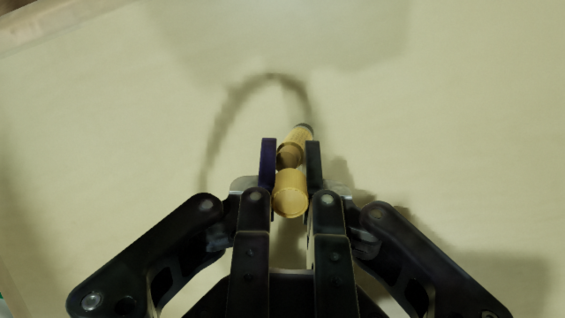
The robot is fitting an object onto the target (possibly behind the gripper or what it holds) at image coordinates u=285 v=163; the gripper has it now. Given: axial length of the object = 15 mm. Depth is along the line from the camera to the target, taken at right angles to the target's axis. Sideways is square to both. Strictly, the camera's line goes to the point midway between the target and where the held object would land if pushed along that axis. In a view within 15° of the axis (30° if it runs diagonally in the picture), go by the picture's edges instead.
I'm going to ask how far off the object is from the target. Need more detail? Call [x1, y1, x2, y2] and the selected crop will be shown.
[260, 130, 360, 230]
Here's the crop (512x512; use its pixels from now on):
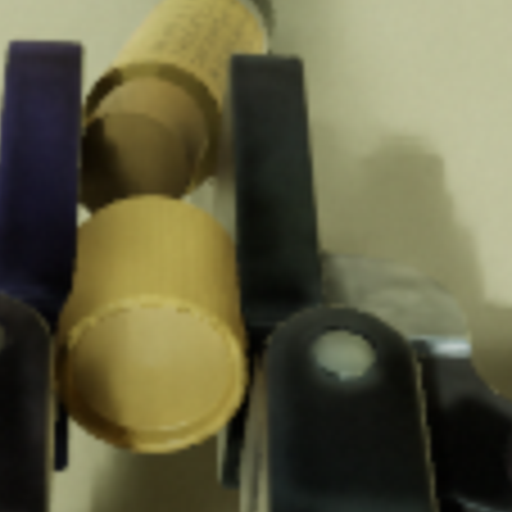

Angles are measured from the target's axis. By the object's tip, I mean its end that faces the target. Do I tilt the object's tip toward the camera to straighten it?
No.

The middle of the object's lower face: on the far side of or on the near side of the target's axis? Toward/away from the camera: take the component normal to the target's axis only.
far side

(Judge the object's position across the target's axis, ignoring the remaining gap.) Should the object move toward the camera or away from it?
toward

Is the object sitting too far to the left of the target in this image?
No

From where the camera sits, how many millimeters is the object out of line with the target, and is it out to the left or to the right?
6 mm, to the right

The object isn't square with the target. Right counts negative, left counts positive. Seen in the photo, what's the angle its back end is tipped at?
-14°

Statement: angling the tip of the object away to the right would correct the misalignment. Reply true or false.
true
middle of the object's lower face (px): [151, 270]
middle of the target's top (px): [127, 170]
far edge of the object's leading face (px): [111, 335]
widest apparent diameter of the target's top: 123 px
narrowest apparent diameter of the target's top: 115 px
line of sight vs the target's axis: 20°
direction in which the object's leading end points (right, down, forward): [0.02, -0.50, 0.87]
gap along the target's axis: 16 mm
